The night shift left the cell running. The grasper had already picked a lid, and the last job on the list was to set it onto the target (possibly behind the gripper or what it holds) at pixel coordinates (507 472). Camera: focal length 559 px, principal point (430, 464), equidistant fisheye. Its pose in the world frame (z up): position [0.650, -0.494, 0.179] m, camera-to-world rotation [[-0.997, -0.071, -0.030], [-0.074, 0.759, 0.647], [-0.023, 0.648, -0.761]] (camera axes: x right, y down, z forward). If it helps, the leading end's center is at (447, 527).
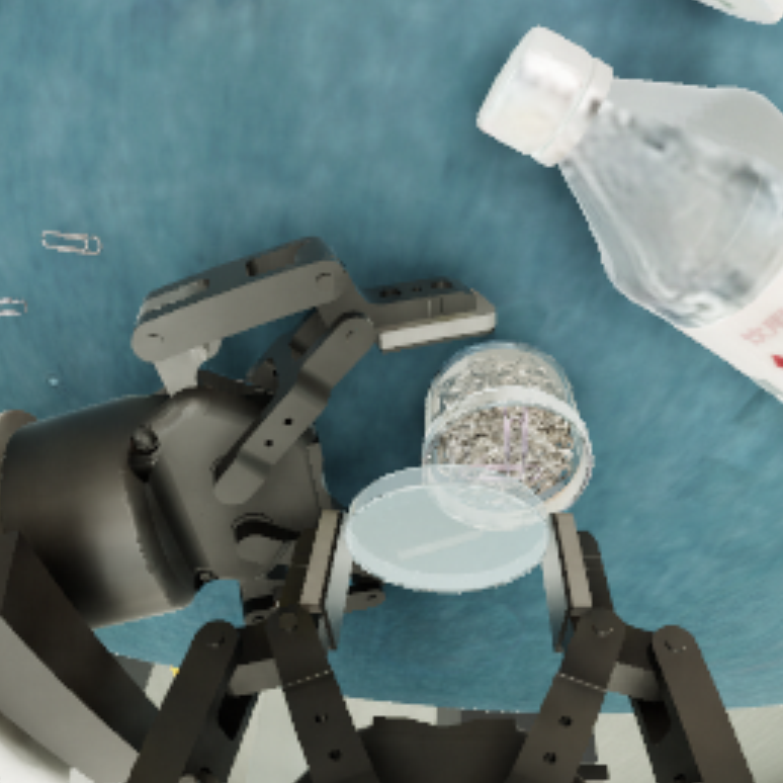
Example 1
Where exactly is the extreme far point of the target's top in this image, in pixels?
(508, 531)
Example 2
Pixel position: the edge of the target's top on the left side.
(421, 477)
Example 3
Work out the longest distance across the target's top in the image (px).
171 px
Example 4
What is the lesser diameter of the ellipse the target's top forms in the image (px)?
130 px
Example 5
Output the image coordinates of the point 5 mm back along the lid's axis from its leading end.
(447, 541)
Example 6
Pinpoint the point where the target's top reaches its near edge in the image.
(506, 400)
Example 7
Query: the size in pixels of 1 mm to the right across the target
3.0
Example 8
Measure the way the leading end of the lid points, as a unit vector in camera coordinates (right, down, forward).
[0.03, -0.77, 0.64]
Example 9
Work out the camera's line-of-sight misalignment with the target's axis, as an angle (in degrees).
42°
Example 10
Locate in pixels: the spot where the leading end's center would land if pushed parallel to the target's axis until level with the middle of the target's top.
(447, 480)
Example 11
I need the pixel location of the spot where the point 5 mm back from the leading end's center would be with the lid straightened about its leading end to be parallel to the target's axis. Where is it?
(447, 539)
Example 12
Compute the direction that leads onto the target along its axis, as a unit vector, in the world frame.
[0.00, 0.00, -1.00]
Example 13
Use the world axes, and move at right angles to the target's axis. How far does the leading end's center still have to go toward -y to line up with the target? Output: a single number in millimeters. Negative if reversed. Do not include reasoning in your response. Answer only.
5
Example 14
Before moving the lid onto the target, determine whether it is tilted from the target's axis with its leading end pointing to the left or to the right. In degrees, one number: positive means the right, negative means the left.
1
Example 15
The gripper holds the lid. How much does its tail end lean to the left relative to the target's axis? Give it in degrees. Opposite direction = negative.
1
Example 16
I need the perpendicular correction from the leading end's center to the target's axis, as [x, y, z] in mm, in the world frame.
[-19.6, -5.4, 0.0]
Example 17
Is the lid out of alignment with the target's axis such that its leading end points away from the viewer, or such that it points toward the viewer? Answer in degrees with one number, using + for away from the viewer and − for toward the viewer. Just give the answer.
-10
